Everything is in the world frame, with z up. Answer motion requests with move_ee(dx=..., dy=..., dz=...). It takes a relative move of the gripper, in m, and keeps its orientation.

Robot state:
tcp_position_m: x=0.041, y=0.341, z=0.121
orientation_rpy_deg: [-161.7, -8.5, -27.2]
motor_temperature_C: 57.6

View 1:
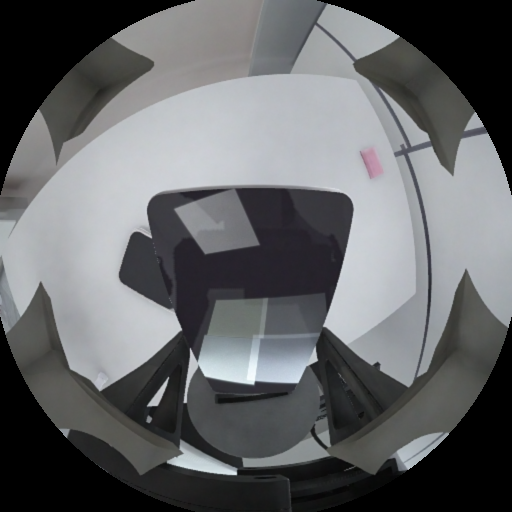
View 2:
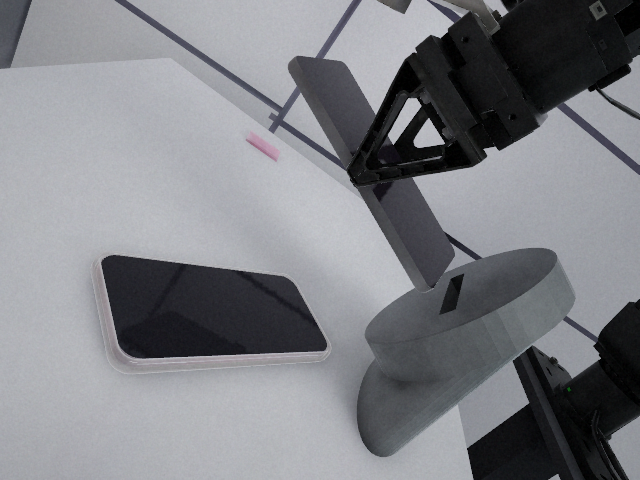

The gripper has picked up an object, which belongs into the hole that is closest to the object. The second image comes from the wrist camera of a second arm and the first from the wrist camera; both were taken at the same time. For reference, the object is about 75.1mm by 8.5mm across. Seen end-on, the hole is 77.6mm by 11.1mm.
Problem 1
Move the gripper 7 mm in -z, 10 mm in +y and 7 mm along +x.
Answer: move_ee(dx=0.007, dy=0.010, dz=-0.007)
